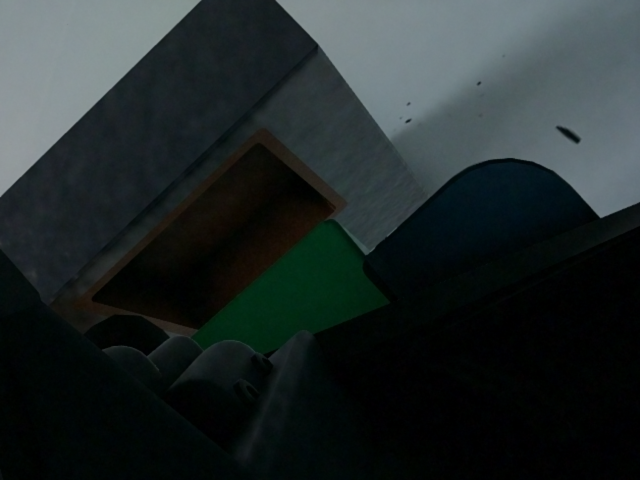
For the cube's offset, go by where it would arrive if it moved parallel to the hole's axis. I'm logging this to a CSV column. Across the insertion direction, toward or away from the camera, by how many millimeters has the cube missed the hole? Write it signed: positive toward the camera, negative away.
12.3
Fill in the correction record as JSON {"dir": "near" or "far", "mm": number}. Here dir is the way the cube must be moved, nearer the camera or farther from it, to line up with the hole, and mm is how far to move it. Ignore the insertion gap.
{"dir": "far", "mm": 12.3}
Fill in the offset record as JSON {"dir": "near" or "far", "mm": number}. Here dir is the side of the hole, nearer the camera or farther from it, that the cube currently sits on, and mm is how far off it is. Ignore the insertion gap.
{"dir": "near", "mm": 12.3}
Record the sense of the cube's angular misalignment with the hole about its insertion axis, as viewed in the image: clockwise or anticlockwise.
clockwise
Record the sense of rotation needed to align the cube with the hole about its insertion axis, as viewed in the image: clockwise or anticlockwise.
anticlockwise
